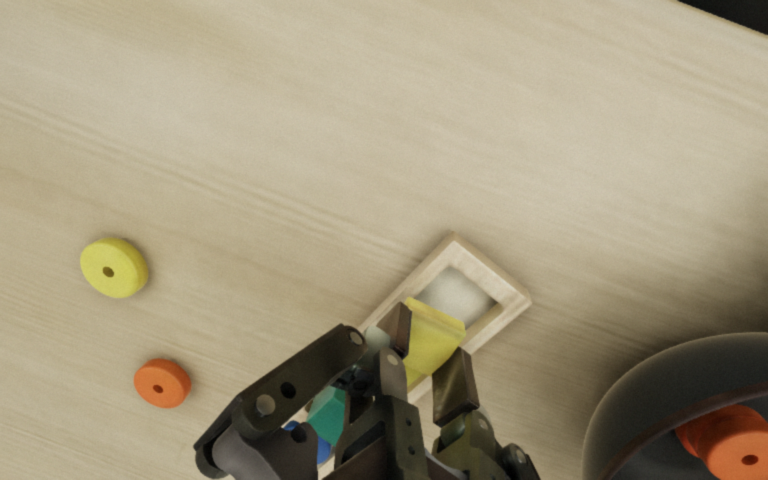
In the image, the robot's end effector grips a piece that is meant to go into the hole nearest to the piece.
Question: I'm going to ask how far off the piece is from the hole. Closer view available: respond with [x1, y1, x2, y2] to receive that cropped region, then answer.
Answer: [300, 130, 600, 430]
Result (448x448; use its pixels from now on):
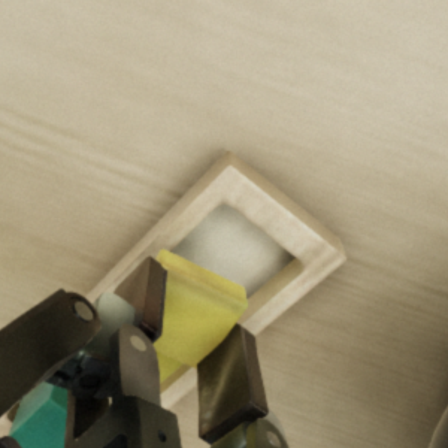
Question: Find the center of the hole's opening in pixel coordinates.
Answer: (227, 269)
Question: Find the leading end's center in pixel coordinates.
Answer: (181, 300)
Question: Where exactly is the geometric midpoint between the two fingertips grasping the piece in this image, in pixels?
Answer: (183, 307)
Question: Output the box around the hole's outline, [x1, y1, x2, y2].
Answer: [149, 199, 308, 333]
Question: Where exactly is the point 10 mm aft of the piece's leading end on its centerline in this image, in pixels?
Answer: (181, 318)
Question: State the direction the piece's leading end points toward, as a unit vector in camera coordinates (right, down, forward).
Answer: [0.08, -0.38, 0.92]
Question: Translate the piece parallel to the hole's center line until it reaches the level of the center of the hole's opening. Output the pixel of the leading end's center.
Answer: (182, 284)
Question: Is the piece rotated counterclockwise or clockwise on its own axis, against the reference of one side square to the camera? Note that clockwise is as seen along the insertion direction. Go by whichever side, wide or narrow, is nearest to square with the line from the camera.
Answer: Clockwise
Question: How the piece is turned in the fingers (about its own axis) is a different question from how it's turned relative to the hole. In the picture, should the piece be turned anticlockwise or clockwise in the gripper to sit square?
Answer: clockwise
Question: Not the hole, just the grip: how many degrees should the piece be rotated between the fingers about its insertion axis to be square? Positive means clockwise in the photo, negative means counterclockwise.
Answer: 13°
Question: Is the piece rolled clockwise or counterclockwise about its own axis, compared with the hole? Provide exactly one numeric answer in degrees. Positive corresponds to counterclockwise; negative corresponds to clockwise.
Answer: 12
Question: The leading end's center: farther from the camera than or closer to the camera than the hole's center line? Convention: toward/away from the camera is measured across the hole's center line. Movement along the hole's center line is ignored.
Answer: Farther
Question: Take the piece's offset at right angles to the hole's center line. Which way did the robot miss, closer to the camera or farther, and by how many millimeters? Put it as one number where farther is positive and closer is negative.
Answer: +7.3 mm
